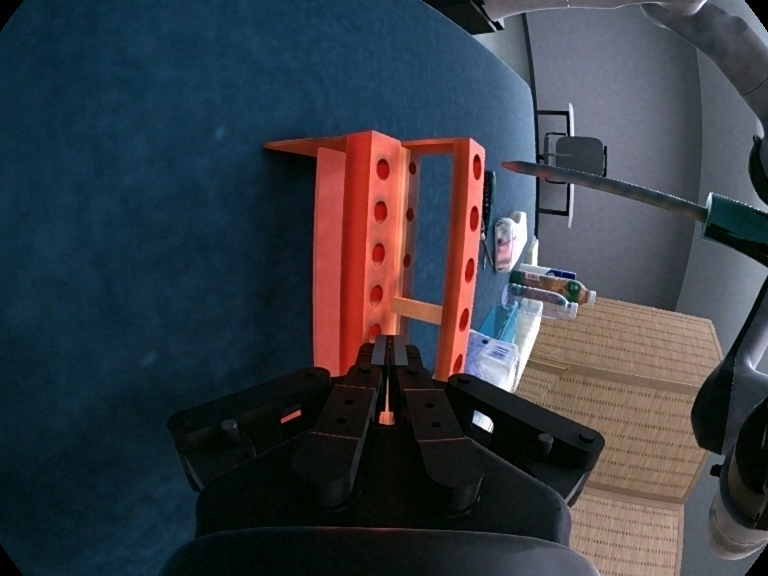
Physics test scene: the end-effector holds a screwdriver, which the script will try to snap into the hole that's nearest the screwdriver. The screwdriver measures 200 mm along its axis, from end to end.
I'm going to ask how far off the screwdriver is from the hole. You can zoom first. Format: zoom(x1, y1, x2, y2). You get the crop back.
zoom(460, 110, 560, 210)
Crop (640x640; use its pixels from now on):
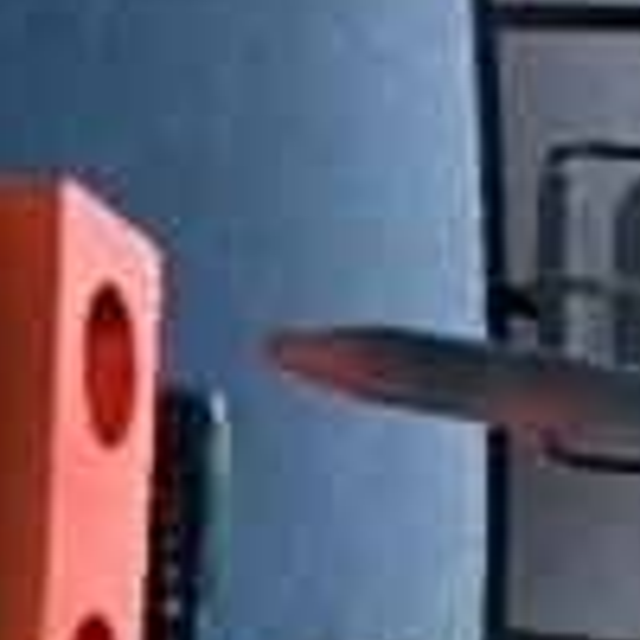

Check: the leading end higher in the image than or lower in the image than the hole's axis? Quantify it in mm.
higher, 1.7 mm

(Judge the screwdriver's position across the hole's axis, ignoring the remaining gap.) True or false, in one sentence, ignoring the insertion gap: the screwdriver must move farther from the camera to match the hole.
False, it must not move farther from the camera.

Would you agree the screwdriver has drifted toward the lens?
No

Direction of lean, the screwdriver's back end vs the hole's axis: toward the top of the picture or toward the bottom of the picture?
down

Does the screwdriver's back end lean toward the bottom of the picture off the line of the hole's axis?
yes

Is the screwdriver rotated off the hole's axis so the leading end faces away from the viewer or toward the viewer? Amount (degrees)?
away, 13.8°

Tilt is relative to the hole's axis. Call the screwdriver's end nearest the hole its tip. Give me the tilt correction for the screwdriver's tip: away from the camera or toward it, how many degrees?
Toward the camera, 13.8°
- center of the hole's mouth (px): [111, 367]
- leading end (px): [267, 347]
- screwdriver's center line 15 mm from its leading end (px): [451, 377]
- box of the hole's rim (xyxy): [83, 284, 137, 448]
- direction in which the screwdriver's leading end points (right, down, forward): [-0.66, -0.34, 0.68]
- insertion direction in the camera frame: [-0.81, -0.17, 0.56]
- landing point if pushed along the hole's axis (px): [123, 344]
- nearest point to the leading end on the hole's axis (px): [258, 370]
